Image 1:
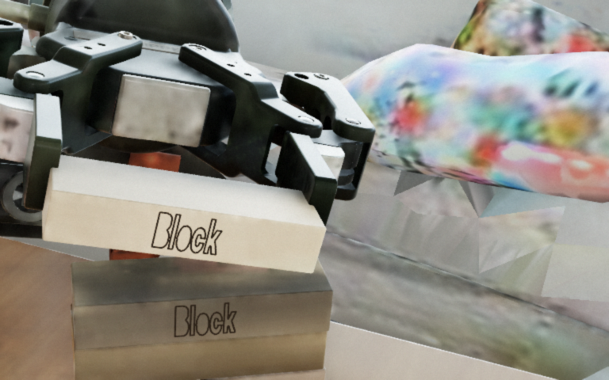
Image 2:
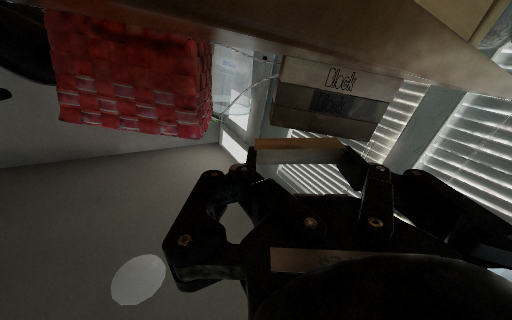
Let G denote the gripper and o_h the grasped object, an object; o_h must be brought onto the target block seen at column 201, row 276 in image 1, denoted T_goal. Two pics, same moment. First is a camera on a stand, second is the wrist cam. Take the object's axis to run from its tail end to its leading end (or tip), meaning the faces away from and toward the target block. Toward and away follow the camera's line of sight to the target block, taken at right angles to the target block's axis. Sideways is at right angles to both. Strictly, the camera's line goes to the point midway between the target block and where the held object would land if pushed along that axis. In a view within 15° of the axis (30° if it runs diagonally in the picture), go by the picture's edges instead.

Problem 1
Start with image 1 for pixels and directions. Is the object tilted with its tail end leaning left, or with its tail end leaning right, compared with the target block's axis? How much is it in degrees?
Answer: right, 11 degrees
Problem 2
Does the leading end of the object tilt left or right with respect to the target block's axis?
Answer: left
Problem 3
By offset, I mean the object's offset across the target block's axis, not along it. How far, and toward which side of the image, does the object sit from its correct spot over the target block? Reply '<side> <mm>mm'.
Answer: left 7mm
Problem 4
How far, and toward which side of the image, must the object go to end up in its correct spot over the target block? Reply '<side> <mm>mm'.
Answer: right 7mm
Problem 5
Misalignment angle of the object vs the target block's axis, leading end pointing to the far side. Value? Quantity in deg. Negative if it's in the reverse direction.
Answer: -4
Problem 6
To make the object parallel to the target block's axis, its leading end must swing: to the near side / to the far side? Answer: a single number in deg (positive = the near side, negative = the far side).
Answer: -4
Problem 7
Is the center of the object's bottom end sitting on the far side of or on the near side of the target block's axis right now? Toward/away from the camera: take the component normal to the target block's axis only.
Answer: near side
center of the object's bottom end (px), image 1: (178, 237)
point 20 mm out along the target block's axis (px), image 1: (204, 216)
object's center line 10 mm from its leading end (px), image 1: (185, 205)
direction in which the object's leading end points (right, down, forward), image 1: [-0.26, 0.89, 0.37]
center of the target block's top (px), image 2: (315, 128)
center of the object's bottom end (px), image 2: (297, 142)
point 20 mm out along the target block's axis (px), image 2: (307, 150)
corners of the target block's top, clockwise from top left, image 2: (268, 115), (354, 130), (369, 143), (269, 125)
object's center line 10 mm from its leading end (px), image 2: (296, 153)
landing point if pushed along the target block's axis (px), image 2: (303, 123)
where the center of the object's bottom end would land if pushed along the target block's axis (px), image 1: (176, 290)
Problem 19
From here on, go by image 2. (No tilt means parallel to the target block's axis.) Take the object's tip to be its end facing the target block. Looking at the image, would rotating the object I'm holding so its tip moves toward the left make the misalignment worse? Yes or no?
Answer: Yes
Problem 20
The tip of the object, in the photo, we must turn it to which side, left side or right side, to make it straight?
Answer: right
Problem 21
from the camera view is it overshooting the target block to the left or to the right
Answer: to the left
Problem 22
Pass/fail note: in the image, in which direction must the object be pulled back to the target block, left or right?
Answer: Right
